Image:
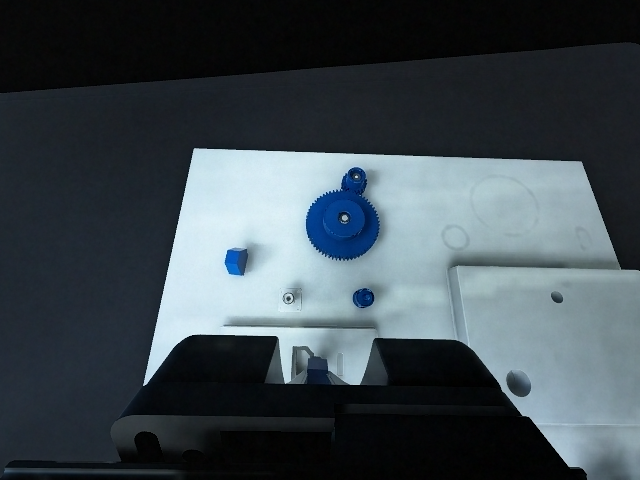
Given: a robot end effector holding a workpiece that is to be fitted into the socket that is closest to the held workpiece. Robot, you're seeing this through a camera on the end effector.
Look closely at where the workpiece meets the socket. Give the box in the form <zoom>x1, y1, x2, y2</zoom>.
<zoom>260, 330, 360, 430</zoom>
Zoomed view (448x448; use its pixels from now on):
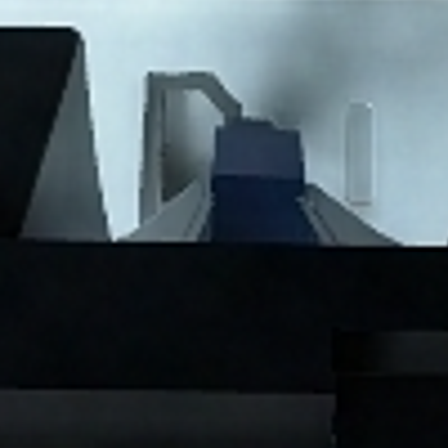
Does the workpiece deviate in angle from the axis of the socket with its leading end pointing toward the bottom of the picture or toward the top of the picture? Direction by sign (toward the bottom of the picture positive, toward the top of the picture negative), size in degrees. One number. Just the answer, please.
-10
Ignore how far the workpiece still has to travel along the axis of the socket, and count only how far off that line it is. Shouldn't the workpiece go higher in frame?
Yes
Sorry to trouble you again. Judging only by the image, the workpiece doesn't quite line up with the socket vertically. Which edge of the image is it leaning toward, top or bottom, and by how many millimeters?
Bottom, 1.6 mm
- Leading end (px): [253, 176]
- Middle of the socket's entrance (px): [189, 153]
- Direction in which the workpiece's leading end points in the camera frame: [-0.02, 0.12, 0.99]
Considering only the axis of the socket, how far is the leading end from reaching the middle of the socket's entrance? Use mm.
Can't tell exactly when looking along the axis: about 0 to 16 mm. A look from the side would settle it.
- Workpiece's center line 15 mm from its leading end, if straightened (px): [254, 200]
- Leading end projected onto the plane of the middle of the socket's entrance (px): [252, 164]
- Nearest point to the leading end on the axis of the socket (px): [186, 165]
